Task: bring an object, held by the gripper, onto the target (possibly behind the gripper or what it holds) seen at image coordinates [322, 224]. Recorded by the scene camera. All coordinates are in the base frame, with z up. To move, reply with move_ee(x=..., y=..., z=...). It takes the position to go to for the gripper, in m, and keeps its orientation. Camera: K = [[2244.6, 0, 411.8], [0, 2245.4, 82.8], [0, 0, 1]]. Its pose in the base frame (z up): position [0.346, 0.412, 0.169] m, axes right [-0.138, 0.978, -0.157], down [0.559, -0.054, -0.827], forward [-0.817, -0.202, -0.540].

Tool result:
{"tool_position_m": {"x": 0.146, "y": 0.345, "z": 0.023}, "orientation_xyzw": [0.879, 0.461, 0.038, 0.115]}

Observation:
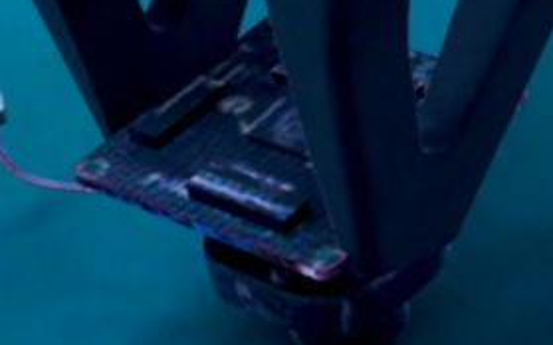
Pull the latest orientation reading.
[0.879, 0.461, 0.038, 0.115]
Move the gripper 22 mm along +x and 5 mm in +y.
move_ee(x=0.168, y=0.350, z=0.023)
